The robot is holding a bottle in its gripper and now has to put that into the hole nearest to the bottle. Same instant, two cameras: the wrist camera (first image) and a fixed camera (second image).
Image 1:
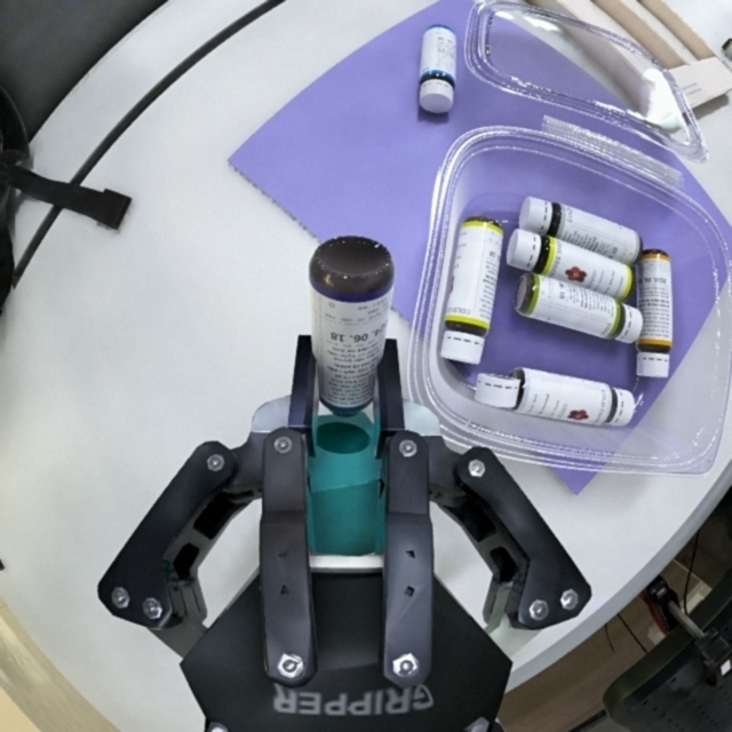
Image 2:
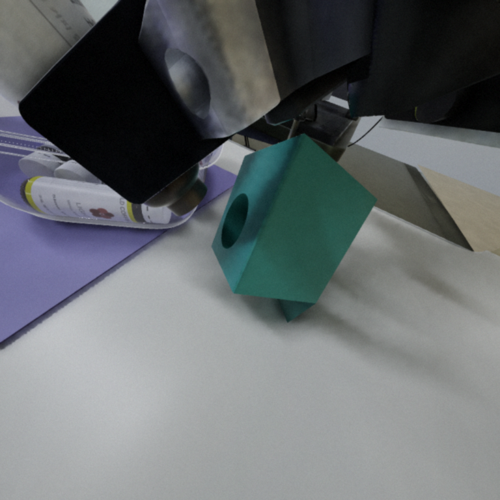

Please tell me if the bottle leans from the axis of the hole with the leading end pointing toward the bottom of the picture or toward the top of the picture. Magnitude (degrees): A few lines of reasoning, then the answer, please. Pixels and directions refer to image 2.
Leading end at [190, 200]
30 mm back along its center line: [100, 109]
If it were straight, that would be at [84, 159]
The difference has a component of 49.4 px toward the top of the picture
At about 3.91 px/mm, that's 49.4 / 3.91 = 12.6 mm
Its tail end leans asin(12.6 / 30) = 25° that way, so its leading end points toward the bottom of the picture
Final answer: 25° down
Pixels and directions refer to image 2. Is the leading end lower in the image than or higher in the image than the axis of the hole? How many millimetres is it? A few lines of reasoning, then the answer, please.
Leading end at [190, 200], hole at [233, 221]
Gap along the axis ≈ 19.1 mm
Pushed straight in, it lands at [235, 217]
Its miss has a component of 4.1 px toward the top of the picture
Scale that way ≈ 2.27 px/mm
Offset = 4.1 / 2.27 = 1.8 mm
Final answer: 1.8 mm higher
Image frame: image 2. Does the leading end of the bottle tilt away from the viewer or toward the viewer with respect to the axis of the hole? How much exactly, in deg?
16° away
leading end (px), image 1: [345, 400]
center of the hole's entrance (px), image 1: [341, 437]
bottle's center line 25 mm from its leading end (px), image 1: [347, 361]
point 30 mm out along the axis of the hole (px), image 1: [347, 374]
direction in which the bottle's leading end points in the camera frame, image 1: [-0.07, 0.63, 0.77]
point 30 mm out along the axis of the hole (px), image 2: [157, 192]
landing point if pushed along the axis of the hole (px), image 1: [341, 439]
